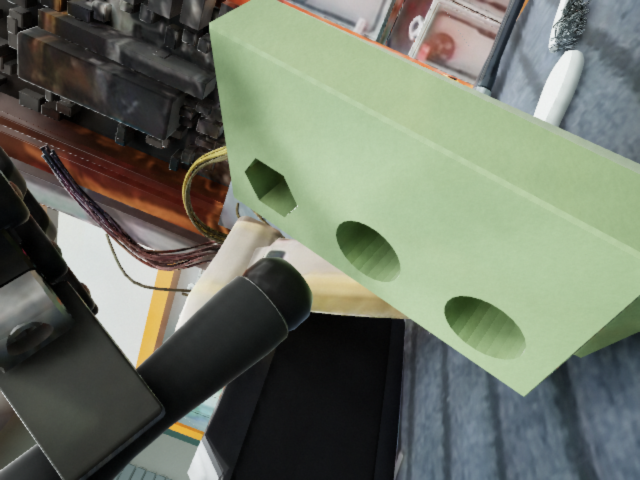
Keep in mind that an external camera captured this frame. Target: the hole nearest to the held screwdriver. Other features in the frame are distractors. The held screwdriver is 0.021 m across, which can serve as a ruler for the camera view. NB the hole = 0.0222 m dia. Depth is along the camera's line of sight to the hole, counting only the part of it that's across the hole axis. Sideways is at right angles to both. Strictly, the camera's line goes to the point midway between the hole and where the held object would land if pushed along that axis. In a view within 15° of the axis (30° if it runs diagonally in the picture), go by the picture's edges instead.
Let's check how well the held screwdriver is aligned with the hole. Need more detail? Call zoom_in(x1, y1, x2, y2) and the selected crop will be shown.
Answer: zoom_in(170, 130, 500, 460)
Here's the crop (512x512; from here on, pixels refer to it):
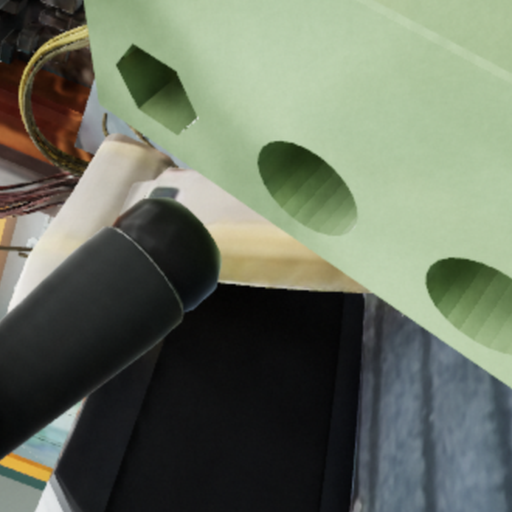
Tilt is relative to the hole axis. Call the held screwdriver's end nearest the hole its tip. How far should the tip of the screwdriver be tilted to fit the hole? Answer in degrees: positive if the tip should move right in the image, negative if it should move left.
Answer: -5°
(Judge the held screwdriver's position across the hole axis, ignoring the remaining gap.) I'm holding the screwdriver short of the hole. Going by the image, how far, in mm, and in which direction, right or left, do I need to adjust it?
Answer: 9.4 mm, right
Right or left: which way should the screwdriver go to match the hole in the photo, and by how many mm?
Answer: Right, 9.4 mm
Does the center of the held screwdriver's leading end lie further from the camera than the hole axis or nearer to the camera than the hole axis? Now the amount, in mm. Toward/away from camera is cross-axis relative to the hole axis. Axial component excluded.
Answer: Further, 6.5 mm
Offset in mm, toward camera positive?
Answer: -6.5 mm
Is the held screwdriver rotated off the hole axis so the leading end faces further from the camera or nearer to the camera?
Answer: Nearer
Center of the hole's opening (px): [305, 189]
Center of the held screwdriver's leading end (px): [197, 227]
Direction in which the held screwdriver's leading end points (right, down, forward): [0.71, -0.58, 0.41]
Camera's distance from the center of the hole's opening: 14.0 cm
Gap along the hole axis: 17.7 mm
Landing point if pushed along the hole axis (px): [257, 167]
